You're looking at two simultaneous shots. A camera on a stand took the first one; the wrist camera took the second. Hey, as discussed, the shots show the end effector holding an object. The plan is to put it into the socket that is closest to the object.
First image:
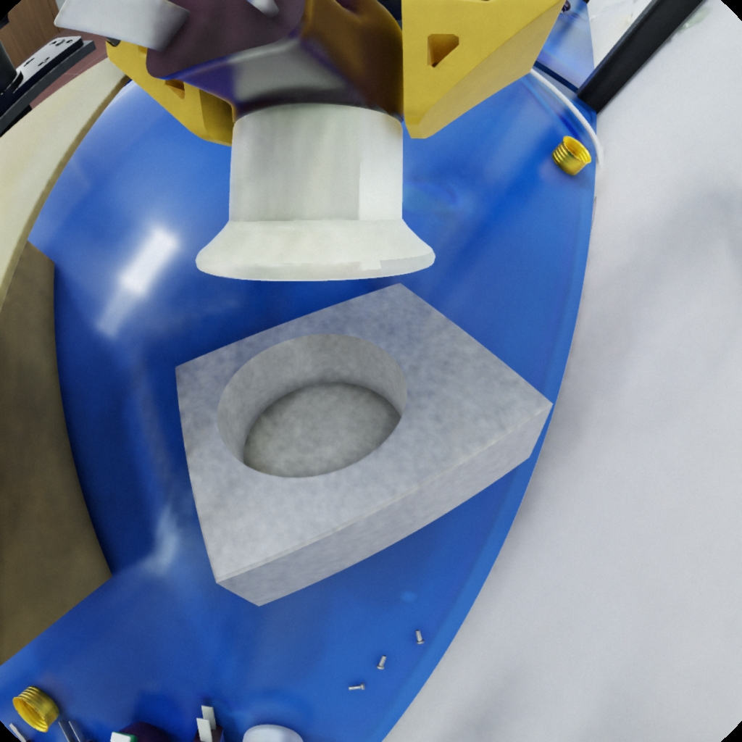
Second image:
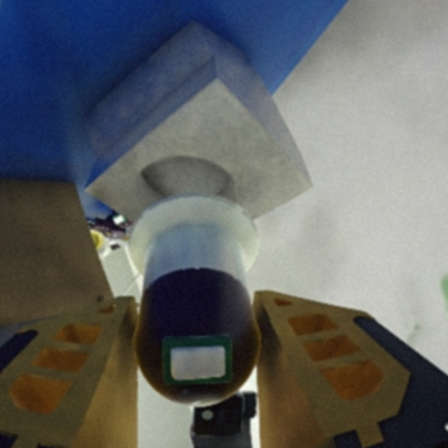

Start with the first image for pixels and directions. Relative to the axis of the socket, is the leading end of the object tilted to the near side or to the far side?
Near side

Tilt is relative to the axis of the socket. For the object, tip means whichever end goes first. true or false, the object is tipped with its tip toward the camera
true

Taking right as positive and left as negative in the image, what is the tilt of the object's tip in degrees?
-10°

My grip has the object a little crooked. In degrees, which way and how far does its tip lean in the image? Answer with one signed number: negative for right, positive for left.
10°

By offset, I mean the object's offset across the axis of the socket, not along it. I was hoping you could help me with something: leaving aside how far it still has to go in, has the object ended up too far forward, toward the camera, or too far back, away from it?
back

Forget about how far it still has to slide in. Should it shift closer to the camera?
Yes
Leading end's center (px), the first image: (315, 255)
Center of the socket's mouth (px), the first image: (308, 392)
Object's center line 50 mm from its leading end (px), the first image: (323, 30)
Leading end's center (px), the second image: (193, 247)
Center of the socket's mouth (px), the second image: (184, 197)
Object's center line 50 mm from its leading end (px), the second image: (197, 368)
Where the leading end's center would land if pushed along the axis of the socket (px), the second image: (195, 185)
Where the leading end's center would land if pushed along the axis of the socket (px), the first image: (336, 373)
